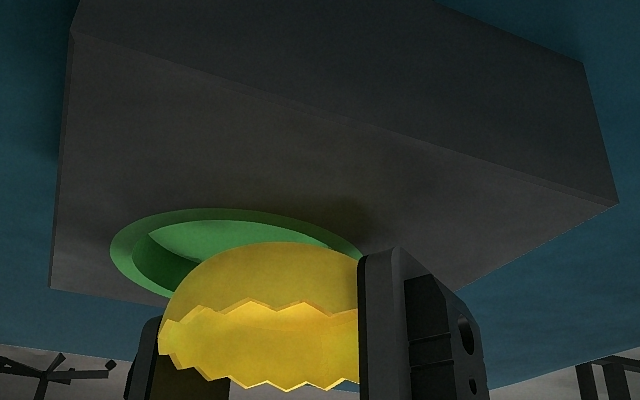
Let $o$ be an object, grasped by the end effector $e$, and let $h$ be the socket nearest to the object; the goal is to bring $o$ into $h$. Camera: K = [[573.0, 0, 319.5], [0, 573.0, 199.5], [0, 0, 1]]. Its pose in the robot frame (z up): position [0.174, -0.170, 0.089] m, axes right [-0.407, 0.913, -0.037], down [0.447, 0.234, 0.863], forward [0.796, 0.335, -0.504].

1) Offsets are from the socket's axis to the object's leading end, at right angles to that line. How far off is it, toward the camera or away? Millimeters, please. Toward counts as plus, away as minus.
+17 mm
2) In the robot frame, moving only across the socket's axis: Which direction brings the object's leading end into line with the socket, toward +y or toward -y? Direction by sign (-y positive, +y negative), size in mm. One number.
5
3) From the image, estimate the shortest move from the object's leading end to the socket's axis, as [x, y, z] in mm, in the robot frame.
[19.1, -4.8, 0.0]
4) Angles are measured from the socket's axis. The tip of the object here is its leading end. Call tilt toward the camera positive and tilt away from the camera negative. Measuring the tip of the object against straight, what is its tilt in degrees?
-4°
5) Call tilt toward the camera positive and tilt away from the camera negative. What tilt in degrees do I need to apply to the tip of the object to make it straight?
+4°
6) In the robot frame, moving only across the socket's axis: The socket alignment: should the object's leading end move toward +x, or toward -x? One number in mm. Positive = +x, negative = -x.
19
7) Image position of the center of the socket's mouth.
(241, 270)
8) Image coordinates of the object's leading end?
(286, 276)
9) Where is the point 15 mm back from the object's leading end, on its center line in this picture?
(282, 345)
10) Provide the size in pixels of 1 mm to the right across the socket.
4.2
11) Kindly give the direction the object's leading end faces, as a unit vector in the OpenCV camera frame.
[0.02, -0.83, 0.56]
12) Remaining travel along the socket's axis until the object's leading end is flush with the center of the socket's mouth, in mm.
7 mm
